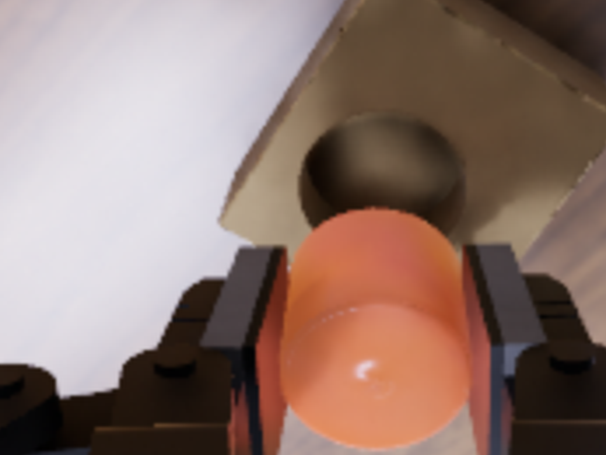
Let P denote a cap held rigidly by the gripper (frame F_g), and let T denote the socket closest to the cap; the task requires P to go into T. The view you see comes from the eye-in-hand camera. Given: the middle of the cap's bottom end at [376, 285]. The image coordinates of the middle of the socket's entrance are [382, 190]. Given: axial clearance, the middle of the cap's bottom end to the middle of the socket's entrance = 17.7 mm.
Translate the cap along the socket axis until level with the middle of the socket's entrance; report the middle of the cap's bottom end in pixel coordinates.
[377, 232]
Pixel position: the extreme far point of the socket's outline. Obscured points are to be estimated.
[380, 264]
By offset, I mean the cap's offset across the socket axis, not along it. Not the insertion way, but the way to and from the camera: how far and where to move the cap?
8 mm closer to the camera
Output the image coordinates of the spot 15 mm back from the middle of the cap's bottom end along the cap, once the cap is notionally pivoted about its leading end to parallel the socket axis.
[374, 337]
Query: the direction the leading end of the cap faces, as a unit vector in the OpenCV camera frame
[-0.06, -0.35, 0.93]
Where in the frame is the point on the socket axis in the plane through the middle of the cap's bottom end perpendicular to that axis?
[380, 240]
